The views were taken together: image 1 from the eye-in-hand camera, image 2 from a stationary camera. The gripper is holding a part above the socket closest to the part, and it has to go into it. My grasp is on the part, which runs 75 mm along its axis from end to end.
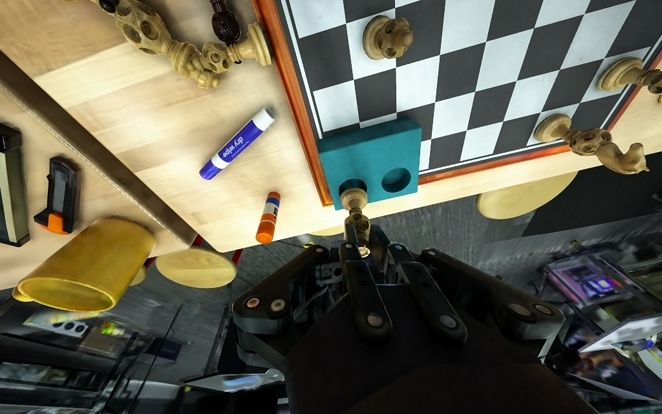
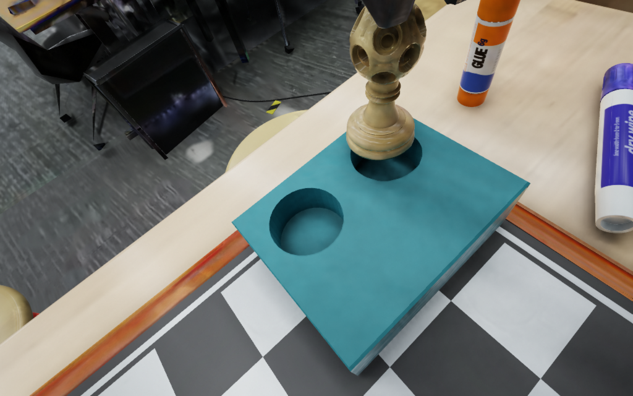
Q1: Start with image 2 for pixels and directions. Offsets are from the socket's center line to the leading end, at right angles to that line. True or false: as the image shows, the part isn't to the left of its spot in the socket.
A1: False

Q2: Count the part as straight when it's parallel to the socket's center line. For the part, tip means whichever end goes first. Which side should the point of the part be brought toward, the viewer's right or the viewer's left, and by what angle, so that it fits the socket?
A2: The viewer's right, 3°

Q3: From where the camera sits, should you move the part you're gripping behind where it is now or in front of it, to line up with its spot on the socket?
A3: In front

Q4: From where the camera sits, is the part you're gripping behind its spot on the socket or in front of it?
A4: Behind

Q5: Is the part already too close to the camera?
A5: No

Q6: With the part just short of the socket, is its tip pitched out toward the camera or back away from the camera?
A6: Out toward the camera
